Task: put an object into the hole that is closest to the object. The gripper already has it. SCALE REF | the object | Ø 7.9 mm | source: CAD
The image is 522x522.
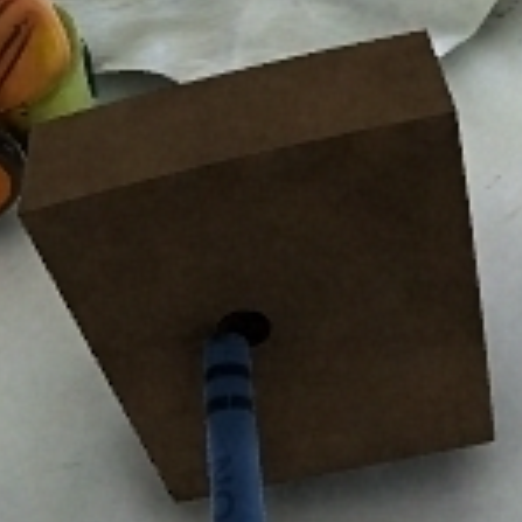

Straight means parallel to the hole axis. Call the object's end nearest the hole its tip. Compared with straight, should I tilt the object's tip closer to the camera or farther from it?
Farther from the camera.

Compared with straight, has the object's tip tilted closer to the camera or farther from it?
Closer to the camera.
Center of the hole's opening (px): [244, 329]
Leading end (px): [224, 342]
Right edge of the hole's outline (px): [271, 327]
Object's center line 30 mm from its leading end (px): [237, 509]
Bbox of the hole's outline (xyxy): [216, 310, 271, 347]
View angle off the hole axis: 46 deg
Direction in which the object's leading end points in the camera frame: [-0.08, -0.92, 0.38]
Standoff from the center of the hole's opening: 2.4 mm
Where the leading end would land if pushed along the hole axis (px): [224, 332]
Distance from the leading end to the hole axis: 3.4 mm
